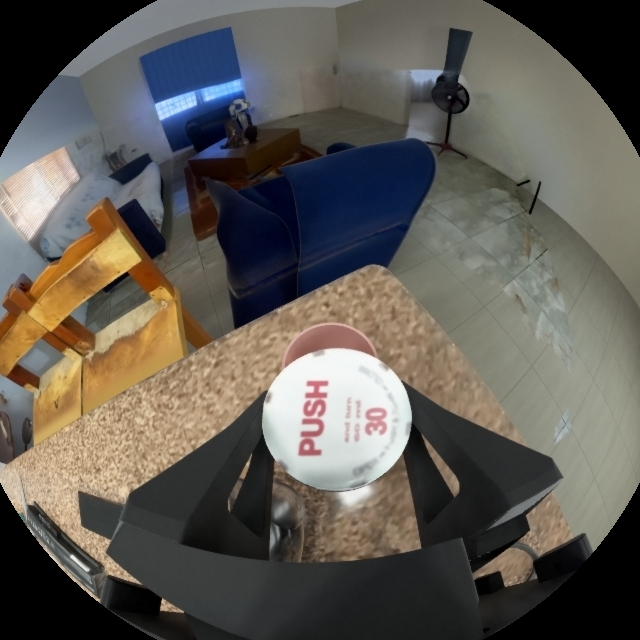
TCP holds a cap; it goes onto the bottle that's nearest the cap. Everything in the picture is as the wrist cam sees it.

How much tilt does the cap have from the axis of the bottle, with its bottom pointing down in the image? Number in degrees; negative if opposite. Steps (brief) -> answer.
Bottom at (336, 422)
10 mm back along its center line: (336, 416)
If it were straight, that would be at (336, 418)
The difference has a component of 2.5 px up in the image
At about 2.55 px/mm, that's 2.5 / 2.55 = 1.0 mm
Its back end leans asin(1.0 / 10) = 6° that way, so its bottom points down in the image
Answer: 6
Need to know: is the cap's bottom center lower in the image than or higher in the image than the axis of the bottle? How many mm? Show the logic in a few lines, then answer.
Bottom at (336, 422), bottle at (330, 364)
Gap along the axis ≈ 12.2 mm
Pushed straight on, it lands at (337, 425)
Its miss has a component of 61.1 px down in the image
Scale that way ≈ 1.99 px/mm
Offset = 61.1 / 1.99 = 30.7 mm
Answer: Lower, 30.7 mm
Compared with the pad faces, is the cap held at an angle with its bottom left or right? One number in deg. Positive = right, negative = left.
1
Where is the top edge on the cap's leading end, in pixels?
(335, 360)
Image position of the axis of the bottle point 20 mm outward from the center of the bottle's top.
(327, 348)
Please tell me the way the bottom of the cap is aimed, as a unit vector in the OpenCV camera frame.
[0.07, 0.60, 0.80]
